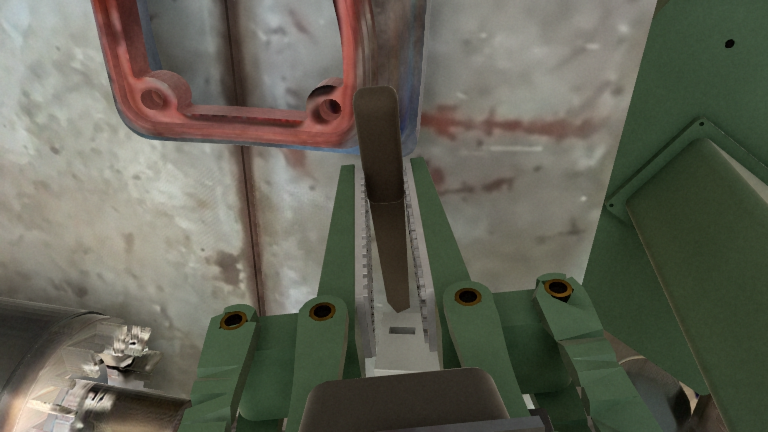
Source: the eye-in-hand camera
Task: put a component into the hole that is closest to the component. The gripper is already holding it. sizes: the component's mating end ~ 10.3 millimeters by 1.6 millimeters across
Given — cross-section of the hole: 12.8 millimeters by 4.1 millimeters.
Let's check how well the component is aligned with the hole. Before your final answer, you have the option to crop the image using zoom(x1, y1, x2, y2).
zoom(340, 250, 450, 360)
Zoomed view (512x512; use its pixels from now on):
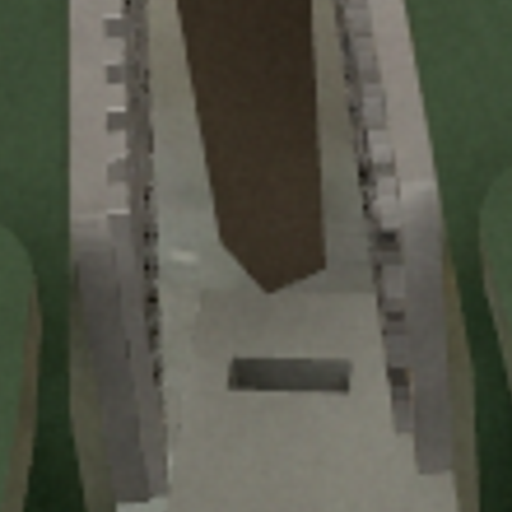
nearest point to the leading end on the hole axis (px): (275, 291)
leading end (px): (275, 288)
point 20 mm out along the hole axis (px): (269, 255)

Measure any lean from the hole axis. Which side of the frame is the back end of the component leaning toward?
Right

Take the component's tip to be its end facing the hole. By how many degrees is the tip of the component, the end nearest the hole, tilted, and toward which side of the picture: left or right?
2° to the left
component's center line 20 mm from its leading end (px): (262, 171)

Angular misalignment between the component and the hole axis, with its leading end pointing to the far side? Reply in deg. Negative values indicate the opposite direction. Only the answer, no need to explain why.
+5

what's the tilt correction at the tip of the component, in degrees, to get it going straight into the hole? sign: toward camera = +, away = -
+5°
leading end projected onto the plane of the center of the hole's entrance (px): (290, 371)
